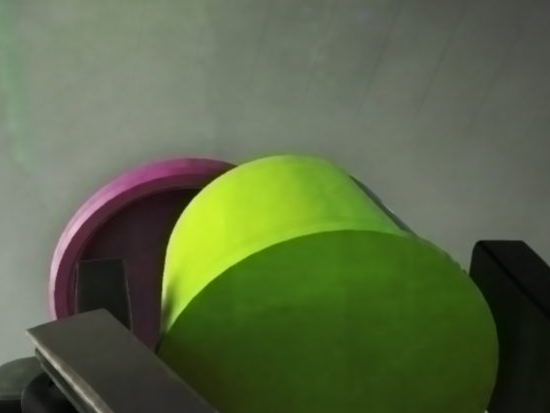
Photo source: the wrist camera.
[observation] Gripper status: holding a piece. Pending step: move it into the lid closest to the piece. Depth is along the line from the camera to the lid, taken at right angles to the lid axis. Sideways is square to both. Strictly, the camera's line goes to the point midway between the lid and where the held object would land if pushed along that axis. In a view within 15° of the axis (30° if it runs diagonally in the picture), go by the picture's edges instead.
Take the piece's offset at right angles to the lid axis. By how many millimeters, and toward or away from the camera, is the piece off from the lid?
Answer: 8.7 mm toward the camera.
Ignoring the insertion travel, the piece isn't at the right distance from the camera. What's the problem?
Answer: It's too close to the camera.
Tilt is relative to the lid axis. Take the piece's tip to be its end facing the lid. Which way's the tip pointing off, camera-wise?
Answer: Away from the camera.
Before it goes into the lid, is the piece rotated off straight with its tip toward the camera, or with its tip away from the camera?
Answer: It's rotated with its tip away from the camera.
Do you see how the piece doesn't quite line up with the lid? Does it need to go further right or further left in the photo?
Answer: It needs to go further left.
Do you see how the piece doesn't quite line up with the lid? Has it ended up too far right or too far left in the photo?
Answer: It's ended up too far right.
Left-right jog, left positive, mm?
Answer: 17.8 mm
